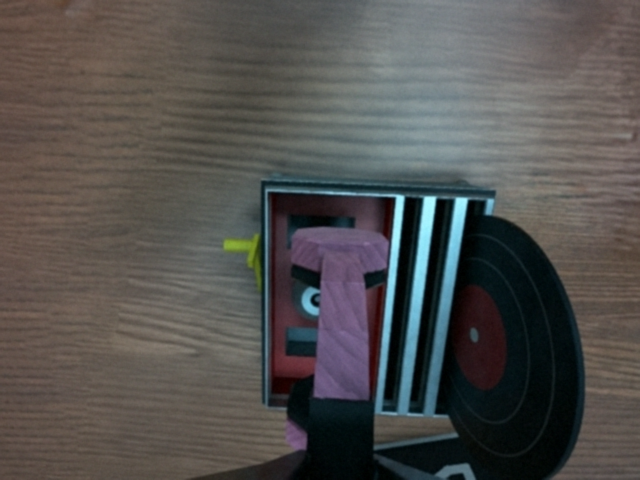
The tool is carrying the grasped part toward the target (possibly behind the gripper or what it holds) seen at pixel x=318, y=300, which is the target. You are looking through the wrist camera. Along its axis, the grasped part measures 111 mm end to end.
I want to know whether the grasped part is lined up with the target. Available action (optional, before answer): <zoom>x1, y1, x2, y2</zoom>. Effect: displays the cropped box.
<zoom>180, 150, 510, 480</zoom>
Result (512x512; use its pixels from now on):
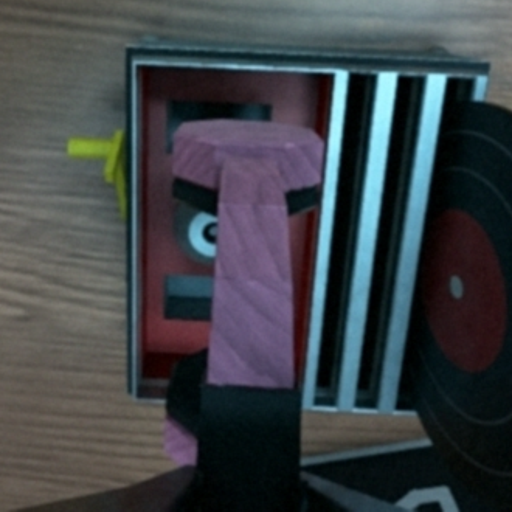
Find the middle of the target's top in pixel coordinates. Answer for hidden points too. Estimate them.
(214, 233)
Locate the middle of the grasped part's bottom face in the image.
(238, 264)
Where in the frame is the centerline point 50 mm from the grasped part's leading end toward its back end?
(239, 340)
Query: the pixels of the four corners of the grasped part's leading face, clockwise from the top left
(216, 118), (276, 121), (257, 395), (203, 391)
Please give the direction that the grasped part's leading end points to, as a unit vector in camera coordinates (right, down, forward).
[0.03, -0.17, 0.98]
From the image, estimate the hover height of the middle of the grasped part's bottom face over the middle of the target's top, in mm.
32 mm
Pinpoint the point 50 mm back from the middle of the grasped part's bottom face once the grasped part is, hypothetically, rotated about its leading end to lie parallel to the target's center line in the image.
(240, 353)
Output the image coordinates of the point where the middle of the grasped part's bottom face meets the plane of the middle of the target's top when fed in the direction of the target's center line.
(237, 227)
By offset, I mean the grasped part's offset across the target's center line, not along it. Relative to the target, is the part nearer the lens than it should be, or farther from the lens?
Nearer
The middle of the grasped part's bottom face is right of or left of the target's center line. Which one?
right
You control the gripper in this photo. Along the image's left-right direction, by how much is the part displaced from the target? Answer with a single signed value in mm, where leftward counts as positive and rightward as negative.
-10 mm
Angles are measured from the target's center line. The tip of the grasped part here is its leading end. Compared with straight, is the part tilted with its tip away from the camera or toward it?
It's tilted with its tip away from the camera.
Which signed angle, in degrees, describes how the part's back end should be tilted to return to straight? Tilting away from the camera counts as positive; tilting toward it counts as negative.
+5°
